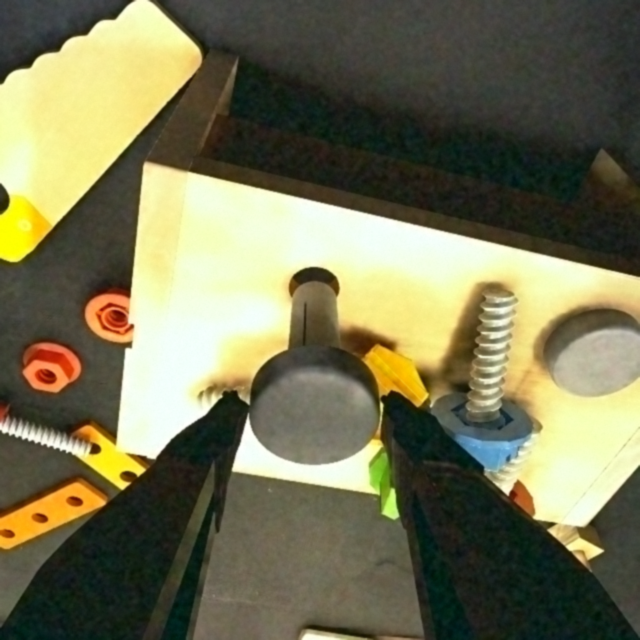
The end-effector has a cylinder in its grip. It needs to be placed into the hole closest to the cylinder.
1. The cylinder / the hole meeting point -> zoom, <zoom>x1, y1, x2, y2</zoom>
<zoom>180, 200, 410, 430</zoom>
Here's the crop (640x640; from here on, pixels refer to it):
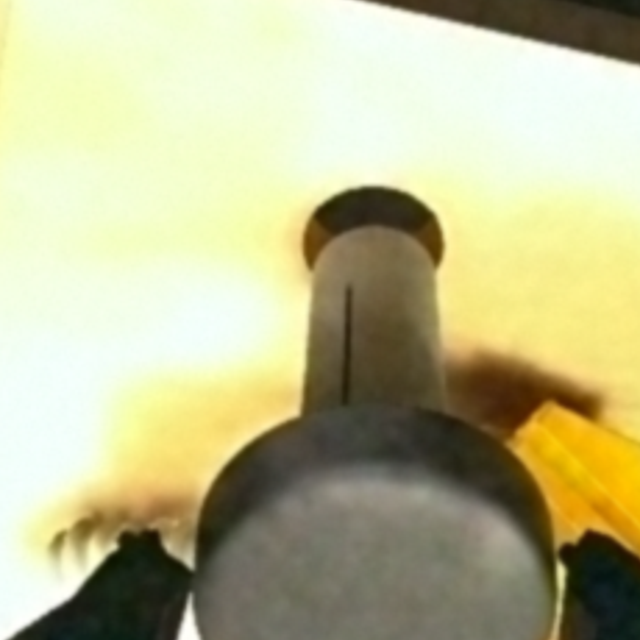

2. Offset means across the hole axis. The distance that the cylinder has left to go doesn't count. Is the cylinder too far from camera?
Yes

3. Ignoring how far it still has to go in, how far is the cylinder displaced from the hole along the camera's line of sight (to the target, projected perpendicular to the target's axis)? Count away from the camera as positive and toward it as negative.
+2 mm

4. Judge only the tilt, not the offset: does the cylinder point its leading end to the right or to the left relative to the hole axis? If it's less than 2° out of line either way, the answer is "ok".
ok

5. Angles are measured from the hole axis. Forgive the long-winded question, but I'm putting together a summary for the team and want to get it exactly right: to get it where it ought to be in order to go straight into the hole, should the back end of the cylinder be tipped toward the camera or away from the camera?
Away

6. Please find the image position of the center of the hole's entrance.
[373, 246]

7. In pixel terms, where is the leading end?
[374, 277]

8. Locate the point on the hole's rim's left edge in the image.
[302, 246]

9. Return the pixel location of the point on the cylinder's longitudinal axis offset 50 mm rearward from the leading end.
[374, 579]

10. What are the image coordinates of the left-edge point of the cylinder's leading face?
[312, 277]

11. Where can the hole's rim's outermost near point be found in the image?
[373, 186]

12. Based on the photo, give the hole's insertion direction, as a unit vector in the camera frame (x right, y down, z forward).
[-0.01, -0.61, 0.79]

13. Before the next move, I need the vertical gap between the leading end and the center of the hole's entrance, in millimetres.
3 mm

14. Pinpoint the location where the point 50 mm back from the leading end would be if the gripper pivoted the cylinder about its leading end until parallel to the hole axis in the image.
[375, 599]

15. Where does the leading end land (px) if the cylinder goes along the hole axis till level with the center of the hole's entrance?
[374, 260]
